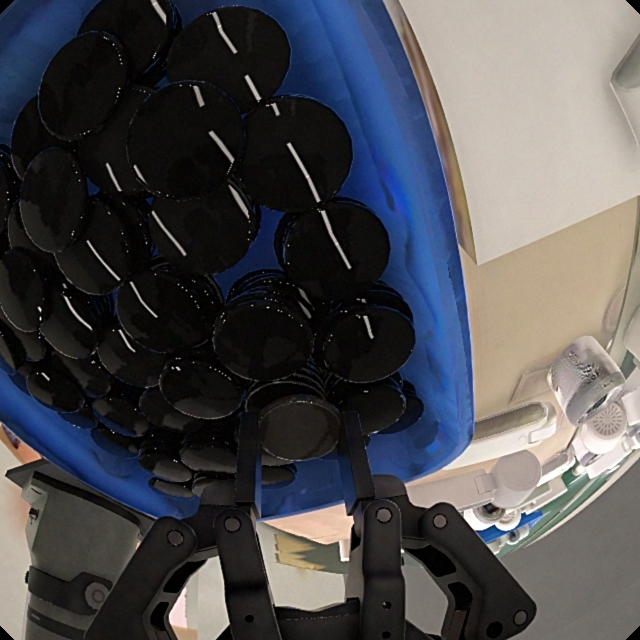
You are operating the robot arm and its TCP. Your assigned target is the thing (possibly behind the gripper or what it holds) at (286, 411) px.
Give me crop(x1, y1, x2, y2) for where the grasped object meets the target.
crop(250, 360, 420, 530)
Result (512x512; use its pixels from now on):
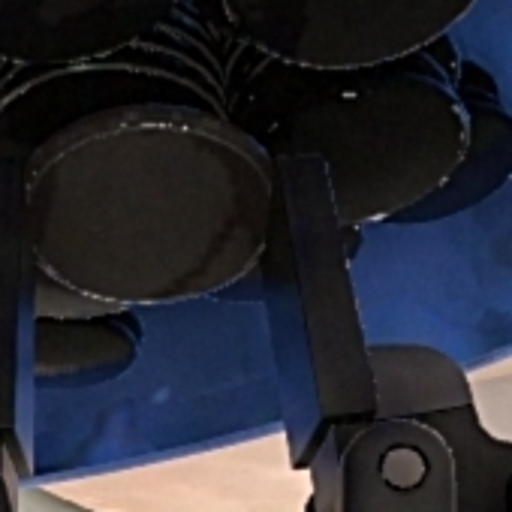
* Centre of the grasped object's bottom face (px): (149, 205)
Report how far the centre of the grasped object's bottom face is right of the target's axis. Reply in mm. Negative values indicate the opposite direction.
5.3
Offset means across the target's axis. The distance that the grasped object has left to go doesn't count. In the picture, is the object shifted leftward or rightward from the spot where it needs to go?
It's shifted rightward.
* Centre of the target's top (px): (108, 155)
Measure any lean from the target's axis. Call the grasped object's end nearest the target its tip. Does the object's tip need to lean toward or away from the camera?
It needs to lean toward the camera.
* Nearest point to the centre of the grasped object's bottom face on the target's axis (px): (110, 208)
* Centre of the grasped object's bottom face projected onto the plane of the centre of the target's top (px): (145, 151)
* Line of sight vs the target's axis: 52°
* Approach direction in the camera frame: [-0.10, -0.57, 0.81]
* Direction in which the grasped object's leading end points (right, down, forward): [-0.10, -0.40, 0.91]
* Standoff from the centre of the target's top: 9.5 mm
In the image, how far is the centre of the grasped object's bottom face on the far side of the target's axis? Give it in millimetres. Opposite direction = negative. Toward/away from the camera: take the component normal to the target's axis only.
-0.4
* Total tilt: 11°
